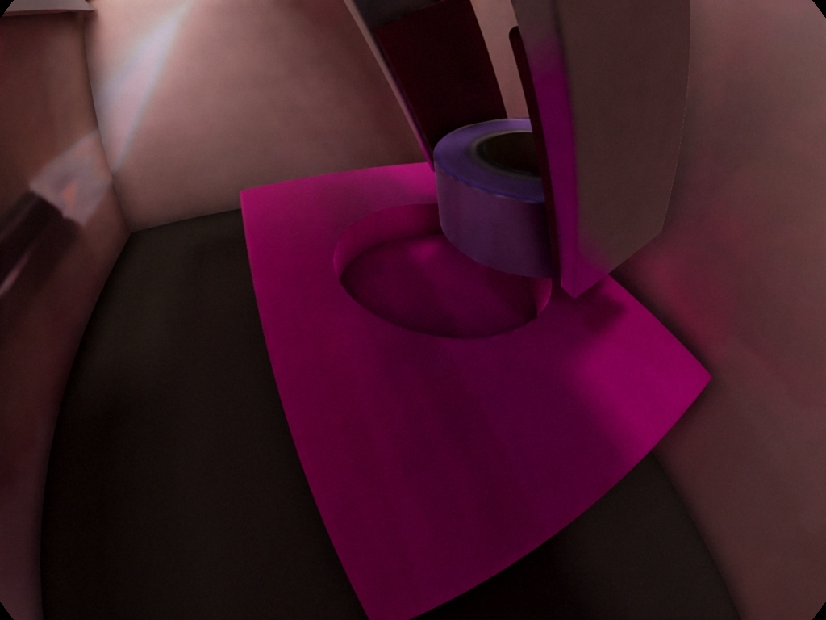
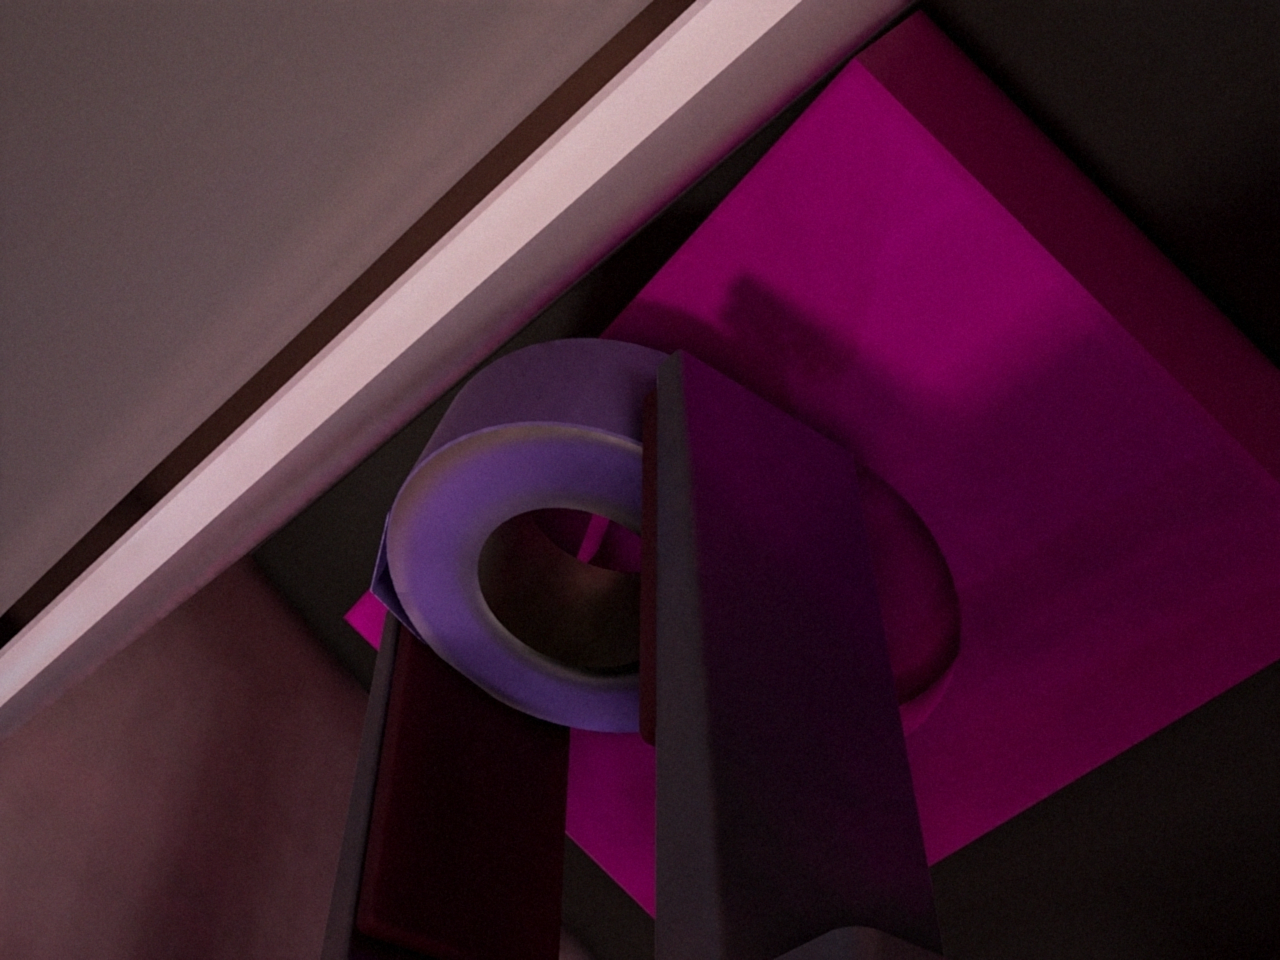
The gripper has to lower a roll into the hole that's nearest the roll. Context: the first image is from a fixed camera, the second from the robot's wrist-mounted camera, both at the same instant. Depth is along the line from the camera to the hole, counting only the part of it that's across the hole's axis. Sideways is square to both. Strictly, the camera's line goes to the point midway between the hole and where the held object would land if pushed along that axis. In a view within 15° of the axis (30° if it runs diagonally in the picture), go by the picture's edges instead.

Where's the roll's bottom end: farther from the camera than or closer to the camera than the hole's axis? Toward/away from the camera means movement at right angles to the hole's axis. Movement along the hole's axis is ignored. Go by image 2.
Closer
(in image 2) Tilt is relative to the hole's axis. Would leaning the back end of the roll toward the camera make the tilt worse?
No
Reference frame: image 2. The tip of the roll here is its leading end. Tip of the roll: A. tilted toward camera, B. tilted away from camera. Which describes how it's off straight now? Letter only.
A
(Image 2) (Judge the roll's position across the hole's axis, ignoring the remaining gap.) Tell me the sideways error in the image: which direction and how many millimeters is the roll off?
Left, 22.1 mm
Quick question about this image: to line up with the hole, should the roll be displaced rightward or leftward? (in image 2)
It should be displaced rightward.
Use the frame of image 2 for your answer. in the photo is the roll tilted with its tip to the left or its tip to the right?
left
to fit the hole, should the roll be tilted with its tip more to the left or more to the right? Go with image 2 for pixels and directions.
right
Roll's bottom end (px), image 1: (531, 211)
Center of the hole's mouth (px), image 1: (447, 250)
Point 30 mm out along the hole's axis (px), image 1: (469, 116)
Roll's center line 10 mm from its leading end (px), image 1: (534, 175)
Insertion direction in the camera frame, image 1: [-0.08, 0.72, 0.69]
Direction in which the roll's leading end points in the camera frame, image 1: [0.13, 0.65, 0.75]
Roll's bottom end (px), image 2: (601, 498)
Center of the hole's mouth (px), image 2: (751, 602)
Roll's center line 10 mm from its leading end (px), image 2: (579, 550)
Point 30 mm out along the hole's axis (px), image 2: (661, 741)
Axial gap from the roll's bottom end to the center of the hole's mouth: 7.6 mm
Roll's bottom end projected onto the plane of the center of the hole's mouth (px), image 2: (626, 470)
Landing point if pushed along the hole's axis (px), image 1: (523, 237)
